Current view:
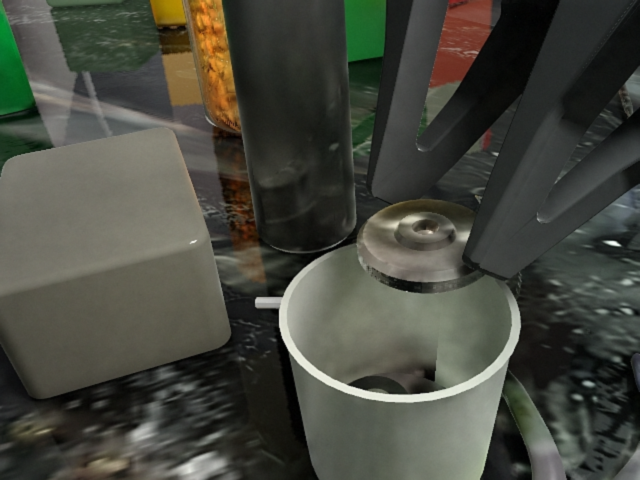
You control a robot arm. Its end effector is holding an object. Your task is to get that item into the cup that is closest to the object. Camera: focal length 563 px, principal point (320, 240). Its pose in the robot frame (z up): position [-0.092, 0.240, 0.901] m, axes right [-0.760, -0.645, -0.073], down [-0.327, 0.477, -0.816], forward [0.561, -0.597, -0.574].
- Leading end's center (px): (425, 251)
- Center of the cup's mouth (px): (396, 306)
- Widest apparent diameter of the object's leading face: 137 px
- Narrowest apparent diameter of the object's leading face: 82 px
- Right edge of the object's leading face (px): (495, 252)
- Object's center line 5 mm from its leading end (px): (425, 234)
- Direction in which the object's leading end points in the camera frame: [0.10, 0.81, 0.58]
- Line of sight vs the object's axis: 53°
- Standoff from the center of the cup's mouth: 19 mm
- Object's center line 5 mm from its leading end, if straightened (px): (425, 234)
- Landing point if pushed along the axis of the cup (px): (422, 312)

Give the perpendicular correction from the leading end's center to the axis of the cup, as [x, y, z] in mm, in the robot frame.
[6.6, 1.8, 0.0]

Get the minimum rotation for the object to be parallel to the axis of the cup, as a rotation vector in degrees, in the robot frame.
[2, -1, 0]

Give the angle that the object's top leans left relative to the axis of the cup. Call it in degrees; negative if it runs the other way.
2

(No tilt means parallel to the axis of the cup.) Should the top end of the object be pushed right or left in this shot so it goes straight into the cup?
Right.

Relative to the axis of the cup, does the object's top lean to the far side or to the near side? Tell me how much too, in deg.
Near side, 1°

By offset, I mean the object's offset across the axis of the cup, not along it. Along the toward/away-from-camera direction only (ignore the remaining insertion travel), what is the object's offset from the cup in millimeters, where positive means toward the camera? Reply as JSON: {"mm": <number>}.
{"mm": 2}

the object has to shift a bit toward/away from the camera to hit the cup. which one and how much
away, 2 mm

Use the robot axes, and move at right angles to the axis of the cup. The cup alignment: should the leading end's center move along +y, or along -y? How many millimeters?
+y, 2 mm

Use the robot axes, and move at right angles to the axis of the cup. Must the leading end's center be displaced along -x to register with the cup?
No
